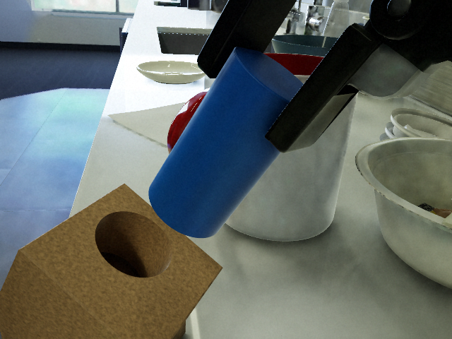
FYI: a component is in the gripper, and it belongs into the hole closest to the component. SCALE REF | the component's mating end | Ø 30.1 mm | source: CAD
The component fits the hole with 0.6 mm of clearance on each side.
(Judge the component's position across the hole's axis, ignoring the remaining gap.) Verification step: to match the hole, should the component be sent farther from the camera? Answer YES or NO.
NO
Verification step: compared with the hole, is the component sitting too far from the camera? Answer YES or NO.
YES
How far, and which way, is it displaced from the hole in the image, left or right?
7.8 mm right
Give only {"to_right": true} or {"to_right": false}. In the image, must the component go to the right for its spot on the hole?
{"to_right": false}
